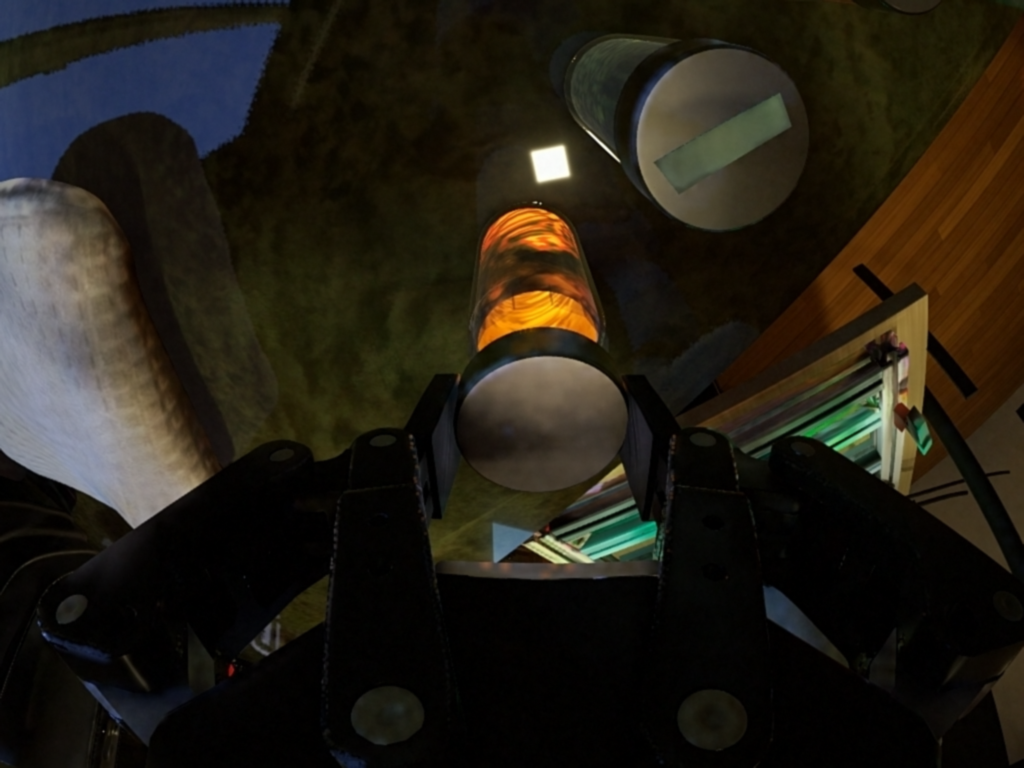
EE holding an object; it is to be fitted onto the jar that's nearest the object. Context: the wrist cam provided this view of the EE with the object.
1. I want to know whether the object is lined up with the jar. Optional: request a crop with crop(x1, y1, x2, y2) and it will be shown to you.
crop(390, 220, 670, 500)
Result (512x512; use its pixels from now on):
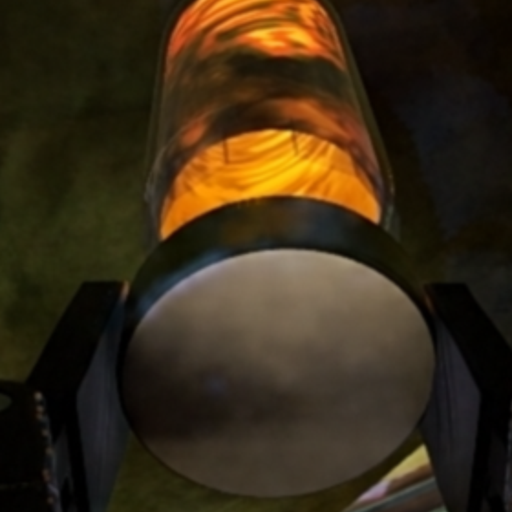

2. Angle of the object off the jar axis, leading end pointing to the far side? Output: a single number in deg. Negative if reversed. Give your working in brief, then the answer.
If it were straight, the object would be seen about 46° from end-on
It's seen about 37° from end-on
Its rear end leans 46 - 37 = 9° to the near side, so its leading end points to the far side
Answer: 9

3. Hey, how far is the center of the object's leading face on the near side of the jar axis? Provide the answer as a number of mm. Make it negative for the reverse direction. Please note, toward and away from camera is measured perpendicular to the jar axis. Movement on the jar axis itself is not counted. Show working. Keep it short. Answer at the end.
Leading end at (275, 333), jar at (274, 259)
Gap along the axis ≈ 11.0 mm
Pushed straight on, it lands at (269, 282)
Its miss has a component of 22.2 px to the far side
Scale that way ≈ 4.84 px/mm
Offset = 22.2 / 4.84 = 4.6 mm
Answer: -4.6

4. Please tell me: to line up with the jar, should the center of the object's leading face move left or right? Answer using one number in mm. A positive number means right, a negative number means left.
1.2
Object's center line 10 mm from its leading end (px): (281, 377)
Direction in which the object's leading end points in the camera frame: [-0.03, -0.57, 0.82]
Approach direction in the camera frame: [-0.04, -0.69, 0.73]
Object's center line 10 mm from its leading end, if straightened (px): (281, 385)
